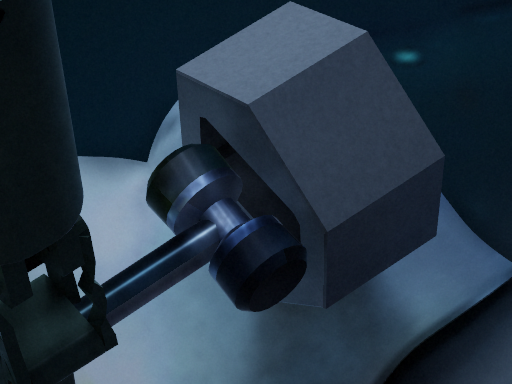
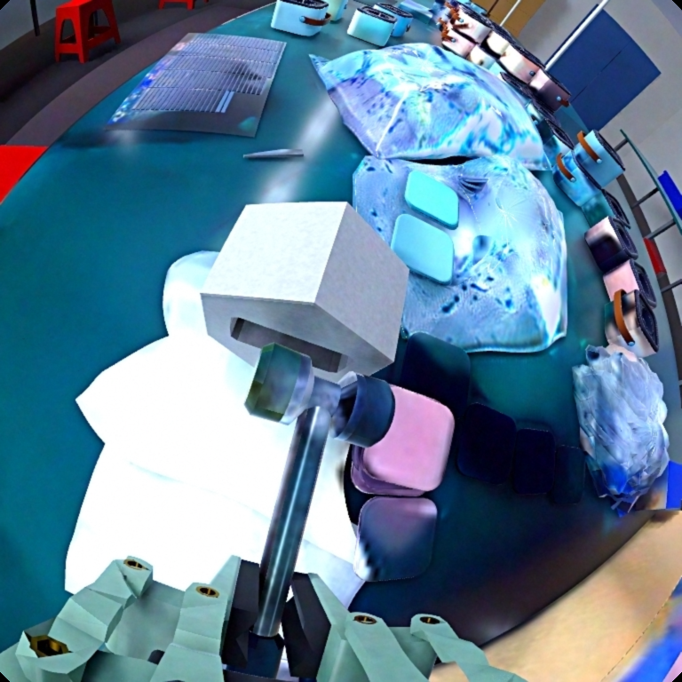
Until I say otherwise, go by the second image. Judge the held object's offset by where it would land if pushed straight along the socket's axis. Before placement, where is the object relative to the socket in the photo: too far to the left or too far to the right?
It's too far to the right.

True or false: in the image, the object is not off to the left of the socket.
True

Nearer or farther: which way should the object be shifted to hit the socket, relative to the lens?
Farther
